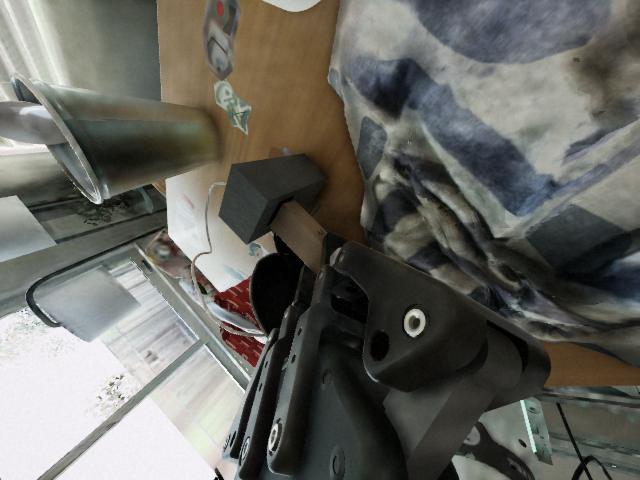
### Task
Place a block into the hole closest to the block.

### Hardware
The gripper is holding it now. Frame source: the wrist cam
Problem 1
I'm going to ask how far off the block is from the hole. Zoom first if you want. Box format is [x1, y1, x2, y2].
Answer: [240, 180, 340, 280]
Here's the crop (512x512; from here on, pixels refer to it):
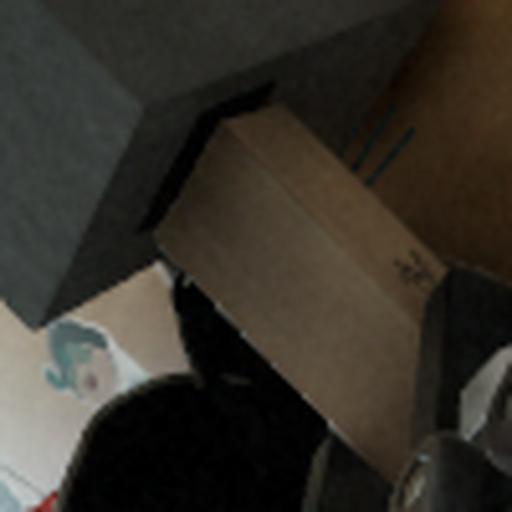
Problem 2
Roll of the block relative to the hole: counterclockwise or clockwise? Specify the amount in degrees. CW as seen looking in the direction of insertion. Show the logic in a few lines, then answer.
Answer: Across its leading end, its midline runs from x=182, y=225 to x=252, y=110
Matched to the hole, that would run from x=187, y=223 to x=247, y=111
So it's rolled about 5° clockwise
Answer: 5° clockwise
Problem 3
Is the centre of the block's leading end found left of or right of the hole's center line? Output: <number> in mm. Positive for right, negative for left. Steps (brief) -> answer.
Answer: Leading end at x=215, y=170, hole at x=205, y=159
Gap along the axis ≈ 2.5 mm
Pushed straight in, it lands at x=204, y=159
Its miss has a component of 0.5 px left
Scale that way ≈ 6.7 px/mm
Offset = 0.5 / 6.7 = 0.1 mm
Answer: -0.1
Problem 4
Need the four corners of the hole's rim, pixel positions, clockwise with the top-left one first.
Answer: x=200, y=111, x=278, y=78, x=208, y=197, x=133, y=237
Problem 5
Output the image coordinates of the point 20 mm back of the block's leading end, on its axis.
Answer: x=307, y=264
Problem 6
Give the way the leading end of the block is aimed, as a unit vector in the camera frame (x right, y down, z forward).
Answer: [-0.70, -0.71, 0.11]
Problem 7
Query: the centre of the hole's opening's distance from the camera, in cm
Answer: 15.4 cm
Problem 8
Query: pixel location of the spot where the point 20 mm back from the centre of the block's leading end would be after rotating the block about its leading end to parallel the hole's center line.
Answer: x=309, y=265
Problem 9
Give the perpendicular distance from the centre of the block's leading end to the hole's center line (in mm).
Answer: 0.2
